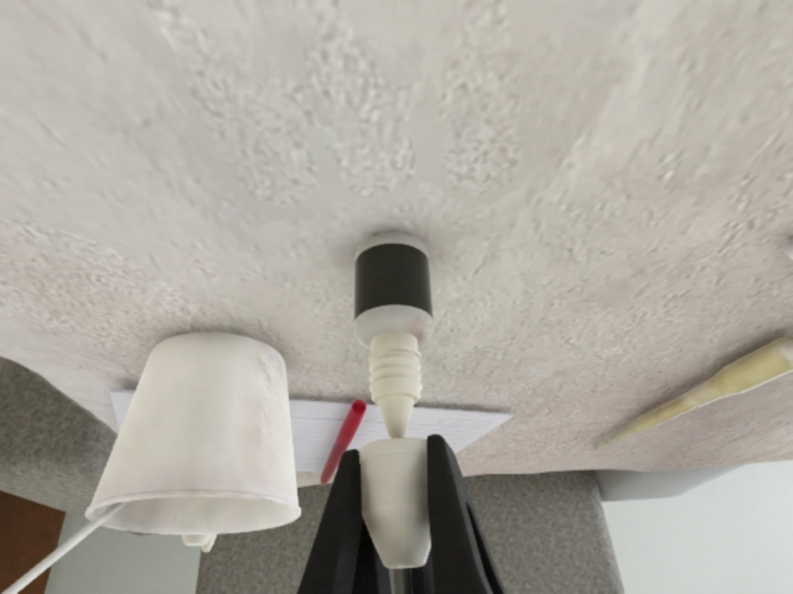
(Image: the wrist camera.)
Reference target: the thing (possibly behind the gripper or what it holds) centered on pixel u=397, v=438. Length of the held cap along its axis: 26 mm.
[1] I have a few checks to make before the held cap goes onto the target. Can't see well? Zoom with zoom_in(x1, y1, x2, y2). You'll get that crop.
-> zoom_in(270, 390, 450, 570)
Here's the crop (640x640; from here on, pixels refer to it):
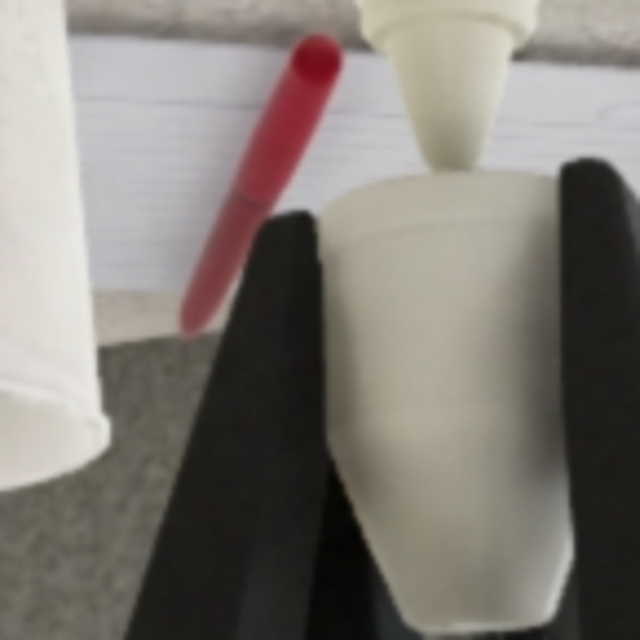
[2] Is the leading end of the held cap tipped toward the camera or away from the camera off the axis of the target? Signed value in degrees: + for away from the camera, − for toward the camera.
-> -1
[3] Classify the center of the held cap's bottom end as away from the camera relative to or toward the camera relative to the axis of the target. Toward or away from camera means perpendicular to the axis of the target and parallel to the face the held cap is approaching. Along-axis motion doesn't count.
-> away
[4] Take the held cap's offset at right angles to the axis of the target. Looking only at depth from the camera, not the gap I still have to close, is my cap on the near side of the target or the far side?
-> It's on the far side.
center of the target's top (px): (453, 171)
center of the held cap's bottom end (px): (458, 210)
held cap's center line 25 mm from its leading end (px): (479, 614)
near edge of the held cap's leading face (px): (455, 169)
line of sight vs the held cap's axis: 75 degrees
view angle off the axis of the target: 73 degrees
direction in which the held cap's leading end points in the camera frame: [-0.05, -0.85, 0.53]
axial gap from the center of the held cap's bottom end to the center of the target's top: 2 mm
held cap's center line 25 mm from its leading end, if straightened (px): (483, 613)
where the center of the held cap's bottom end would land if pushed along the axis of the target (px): (456, 178)
